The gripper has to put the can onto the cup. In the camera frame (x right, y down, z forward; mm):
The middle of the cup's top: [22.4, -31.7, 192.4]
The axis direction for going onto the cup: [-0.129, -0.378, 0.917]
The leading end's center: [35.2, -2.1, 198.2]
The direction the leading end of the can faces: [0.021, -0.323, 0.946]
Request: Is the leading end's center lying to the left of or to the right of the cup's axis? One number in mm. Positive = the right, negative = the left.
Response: +12
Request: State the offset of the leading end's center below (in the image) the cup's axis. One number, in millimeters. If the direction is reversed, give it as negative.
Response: +30
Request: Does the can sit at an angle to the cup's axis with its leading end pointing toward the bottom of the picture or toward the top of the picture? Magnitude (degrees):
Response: Down, 4°
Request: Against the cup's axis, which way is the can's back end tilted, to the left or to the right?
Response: Left
